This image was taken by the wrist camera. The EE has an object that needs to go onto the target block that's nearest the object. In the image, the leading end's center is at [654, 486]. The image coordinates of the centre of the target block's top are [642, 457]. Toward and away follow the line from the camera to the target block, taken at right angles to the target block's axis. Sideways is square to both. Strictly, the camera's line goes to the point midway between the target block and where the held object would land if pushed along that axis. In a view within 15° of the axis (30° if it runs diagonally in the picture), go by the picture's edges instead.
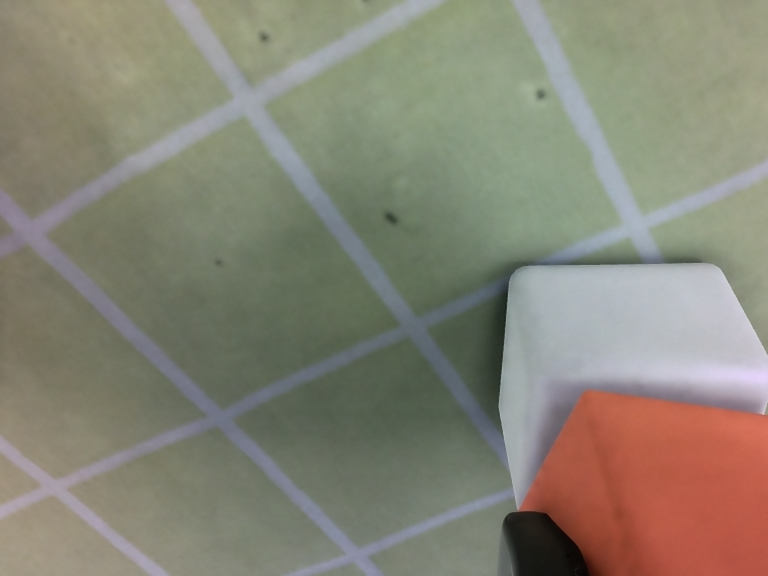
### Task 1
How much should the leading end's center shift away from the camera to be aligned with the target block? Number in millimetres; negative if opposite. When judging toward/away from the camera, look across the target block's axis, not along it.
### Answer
0.4
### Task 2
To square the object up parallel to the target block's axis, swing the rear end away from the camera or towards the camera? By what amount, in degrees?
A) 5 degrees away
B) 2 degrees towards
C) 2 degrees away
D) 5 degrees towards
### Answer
D
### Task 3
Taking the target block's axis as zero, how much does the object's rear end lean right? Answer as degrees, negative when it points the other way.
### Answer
-1
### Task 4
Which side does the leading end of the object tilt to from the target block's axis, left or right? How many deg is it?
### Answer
1 degree right
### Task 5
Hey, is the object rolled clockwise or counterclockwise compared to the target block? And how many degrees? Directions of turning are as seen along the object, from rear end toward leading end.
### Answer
14 degrees clockwise
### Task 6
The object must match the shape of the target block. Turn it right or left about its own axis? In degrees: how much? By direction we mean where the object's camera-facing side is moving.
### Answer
14 degrees left
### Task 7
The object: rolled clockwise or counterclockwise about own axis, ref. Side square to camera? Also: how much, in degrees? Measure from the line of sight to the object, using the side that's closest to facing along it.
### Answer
34 degrees clockwise
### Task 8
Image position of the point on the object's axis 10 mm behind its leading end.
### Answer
[674, 549]
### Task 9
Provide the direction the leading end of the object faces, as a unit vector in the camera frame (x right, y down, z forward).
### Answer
[-0.03, -0.66, 0.75]
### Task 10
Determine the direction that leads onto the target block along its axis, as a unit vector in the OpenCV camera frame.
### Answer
[-0.02, -0.60, 0.80]
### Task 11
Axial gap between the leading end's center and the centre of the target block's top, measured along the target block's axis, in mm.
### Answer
5.8 mm
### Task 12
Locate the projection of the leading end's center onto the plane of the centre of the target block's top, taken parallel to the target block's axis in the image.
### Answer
[644, 455]
